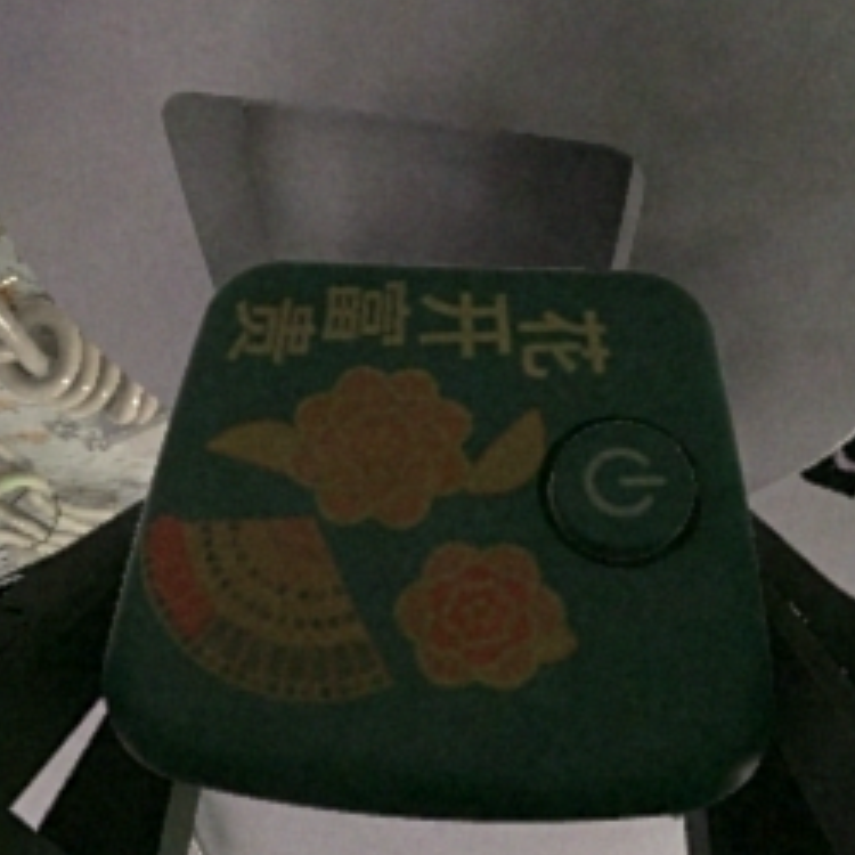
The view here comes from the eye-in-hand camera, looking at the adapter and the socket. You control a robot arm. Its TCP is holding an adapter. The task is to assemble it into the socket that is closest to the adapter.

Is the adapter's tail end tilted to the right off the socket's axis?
Yes
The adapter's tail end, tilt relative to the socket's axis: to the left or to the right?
Right
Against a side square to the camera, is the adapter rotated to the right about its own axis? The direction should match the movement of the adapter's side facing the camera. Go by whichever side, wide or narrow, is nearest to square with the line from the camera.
No
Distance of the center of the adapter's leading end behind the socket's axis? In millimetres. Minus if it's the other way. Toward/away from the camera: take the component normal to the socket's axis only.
8.9
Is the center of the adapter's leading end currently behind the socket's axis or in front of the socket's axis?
Behind
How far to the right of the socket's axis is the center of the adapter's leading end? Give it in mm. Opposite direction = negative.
12.7
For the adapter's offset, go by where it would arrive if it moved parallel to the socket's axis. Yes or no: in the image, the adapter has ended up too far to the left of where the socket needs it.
No
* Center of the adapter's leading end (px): (460,385)
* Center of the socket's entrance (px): (393,295)
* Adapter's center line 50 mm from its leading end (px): (440,750)
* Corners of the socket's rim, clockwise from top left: (153,87), (652,151), (580,443), (244,375)
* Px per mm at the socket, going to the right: 7.3
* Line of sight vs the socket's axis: 51°
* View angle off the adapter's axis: 58°
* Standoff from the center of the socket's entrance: 4.8 mm
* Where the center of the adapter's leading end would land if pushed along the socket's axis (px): (468,359)
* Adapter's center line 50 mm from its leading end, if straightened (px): (361,736)
